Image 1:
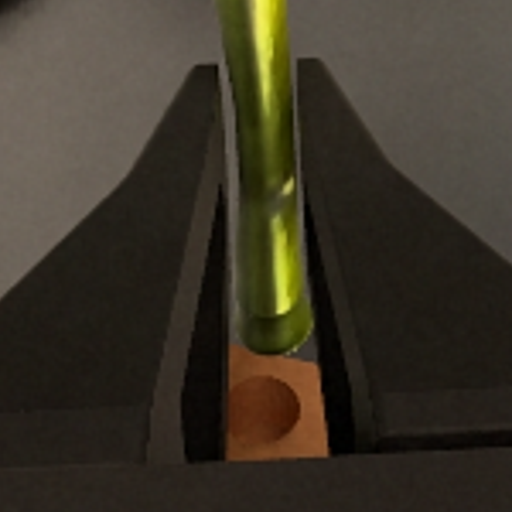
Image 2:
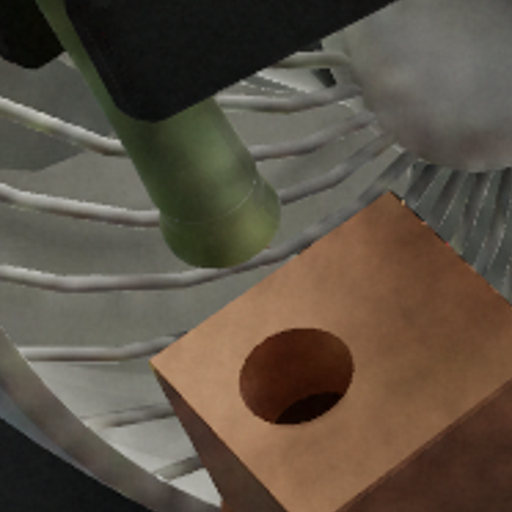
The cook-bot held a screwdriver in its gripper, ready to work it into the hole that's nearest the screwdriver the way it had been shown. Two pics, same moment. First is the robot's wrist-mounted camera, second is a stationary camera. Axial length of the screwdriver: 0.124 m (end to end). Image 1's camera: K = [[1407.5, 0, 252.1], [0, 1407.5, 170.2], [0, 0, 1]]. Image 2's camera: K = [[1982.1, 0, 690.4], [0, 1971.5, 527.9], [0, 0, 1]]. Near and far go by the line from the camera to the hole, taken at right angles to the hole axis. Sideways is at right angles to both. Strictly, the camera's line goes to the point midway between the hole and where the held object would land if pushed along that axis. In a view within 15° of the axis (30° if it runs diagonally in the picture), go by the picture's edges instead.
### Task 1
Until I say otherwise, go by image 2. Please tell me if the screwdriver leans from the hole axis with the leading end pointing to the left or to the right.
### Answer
right
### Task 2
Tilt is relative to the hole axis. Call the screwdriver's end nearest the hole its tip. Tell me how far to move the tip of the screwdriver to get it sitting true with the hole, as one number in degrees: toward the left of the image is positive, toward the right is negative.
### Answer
3°
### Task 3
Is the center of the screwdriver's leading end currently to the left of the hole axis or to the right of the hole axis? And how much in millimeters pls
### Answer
0 mm
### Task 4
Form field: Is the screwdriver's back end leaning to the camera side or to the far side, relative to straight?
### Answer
The back end leans 3° to the camera side.
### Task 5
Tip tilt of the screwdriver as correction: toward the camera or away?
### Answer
As correction, the tip should be tilted 3° toward the camera.
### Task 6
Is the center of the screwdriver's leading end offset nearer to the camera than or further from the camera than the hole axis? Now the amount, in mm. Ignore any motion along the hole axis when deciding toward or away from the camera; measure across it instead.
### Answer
further, 3 mm
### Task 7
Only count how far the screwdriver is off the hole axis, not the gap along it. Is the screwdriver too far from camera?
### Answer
Yes
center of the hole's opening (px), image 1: (260, 409)
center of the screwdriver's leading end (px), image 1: (273, 330)
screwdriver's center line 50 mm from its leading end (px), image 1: (248, 39)
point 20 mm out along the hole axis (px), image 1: (252, 329)
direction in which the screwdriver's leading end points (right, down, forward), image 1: [0.06, 0.73, 0.68]
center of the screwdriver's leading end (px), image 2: (229, 228)
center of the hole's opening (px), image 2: (296, 375)
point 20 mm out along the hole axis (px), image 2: (248, 262)
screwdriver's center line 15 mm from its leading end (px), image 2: (179, 134)
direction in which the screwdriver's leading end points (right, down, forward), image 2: [0.07, 0.40, 0.91]
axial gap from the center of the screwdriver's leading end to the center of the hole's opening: 22 mm
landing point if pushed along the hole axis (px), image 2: (282, 353)
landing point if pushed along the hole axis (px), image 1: (279, 417)
